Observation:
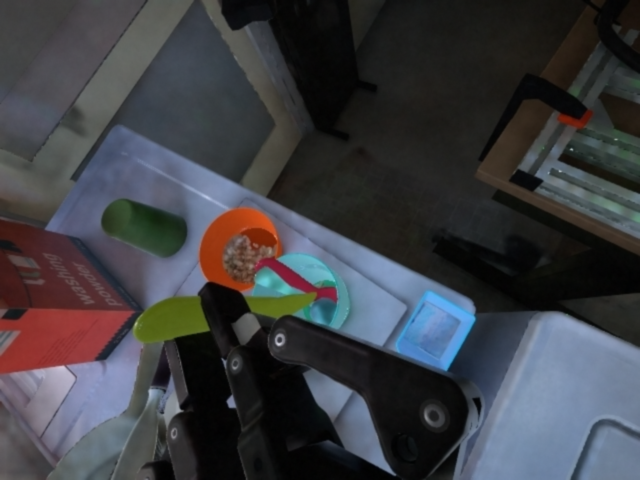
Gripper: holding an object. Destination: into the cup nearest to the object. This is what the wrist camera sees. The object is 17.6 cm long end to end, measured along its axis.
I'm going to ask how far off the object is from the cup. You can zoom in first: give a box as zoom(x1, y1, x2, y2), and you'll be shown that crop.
zoom(210, 180, 420, 390)
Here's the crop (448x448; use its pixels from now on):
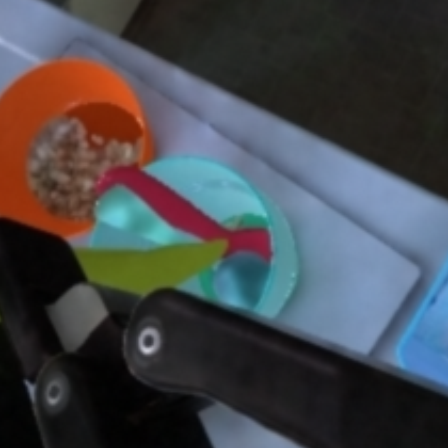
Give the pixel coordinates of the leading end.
(221, 255)
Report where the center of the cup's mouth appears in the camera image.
(179, 252)
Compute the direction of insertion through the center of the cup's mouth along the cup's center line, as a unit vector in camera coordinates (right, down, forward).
[0.24, 0.24, 0.94]
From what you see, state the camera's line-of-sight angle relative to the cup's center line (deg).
19
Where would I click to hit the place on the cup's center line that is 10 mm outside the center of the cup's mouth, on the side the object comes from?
(171, 250)
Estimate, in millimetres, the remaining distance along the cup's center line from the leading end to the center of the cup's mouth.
Hard to tell at this size: probably 0 to 12 mm. A closer look would help.
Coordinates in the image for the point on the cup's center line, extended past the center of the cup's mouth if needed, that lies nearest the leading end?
(174, 251)
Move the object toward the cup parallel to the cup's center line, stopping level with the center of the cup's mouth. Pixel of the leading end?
(226, 256)
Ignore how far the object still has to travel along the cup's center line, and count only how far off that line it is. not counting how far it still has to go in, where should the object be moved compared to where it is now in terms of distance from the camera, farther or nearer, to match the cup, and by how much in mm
farther, 21 mm
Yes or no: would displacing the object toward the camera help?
No
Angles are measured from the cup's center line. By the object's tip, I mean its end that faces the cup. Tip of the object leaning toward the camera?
Yes
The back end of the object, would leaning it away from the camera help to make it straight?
No
